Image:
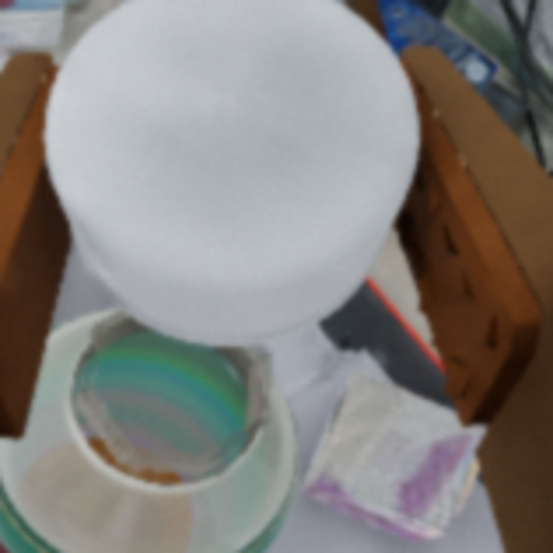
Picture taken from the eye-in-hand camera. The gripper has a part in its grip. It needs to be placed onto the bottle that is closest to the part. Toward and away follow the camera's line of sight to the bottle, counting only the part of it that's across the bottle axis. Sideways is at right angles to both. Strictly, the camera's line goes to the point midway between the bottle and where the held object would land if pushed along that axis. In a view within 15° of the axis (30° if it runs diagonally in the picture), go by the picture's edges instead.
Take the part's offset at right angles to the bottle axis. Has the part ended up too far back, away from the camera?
Yes
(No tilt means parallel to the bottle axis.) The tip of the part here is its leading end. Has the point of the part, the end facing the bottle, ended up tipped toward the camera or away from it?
Away from it
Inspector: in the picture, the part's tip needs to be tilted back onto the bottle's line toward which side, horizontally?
Left
